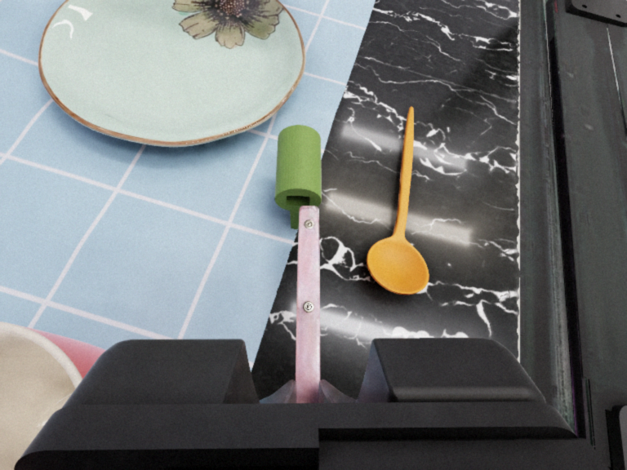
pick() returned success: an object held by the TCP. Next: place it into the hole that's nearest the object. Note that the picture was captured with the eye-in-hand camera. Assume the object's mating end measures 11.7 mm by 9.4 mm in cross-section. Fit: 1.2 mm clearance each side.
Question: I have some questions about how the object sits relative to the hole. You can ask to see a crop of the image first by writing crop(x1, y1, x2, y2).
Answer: crop(260, 140, 380, 260)
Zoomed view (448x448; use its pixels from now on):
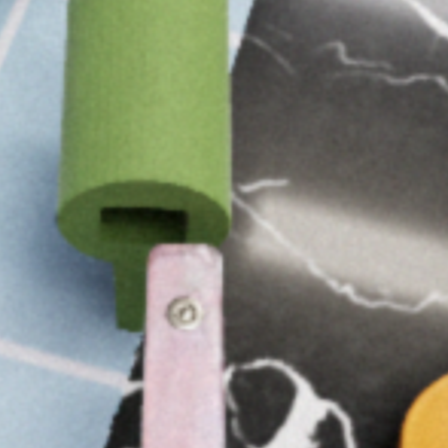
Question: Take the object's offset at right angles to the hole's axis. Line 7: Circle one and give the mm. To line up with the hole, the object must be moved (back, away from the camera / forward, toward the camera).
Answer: Back, away from the camera, 3.6 mm
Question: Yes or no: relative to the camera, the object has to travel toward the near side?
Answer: No
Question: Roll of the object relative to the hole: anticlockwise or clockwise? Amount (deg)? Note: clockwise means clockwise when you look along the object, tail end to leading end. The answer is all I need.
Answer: 3° anticlockwise
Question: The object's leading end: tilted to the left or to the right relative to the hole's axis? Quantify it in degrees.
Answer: 0°
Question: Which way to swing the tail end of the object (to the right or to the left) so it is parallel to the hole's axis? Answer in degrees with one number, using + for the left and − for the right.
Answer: 0
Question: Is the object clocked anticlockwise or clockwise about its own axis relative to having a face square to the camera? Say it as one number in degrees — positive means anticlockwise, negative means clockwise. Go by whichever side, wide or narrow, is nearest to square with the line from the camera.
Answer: -2
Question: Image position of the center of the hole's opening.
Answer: [144, 226]
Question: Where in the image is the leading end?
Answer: [184, 254]
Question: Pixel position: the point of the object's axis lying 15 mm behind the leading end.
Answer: [183, 342]
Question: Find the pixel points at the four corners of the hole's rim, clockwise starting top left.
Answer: [100, 205], [191, 209], [184, 246], [98, 242]
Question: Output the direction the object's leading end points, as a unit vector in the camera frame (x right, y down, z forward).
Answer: [0.00, -0.91, 0.41]
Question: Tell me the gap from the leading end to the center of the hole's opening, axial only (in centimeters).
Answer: 0.70
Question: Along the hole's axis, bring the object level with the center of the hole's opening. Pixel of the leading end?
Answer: [184, 215]
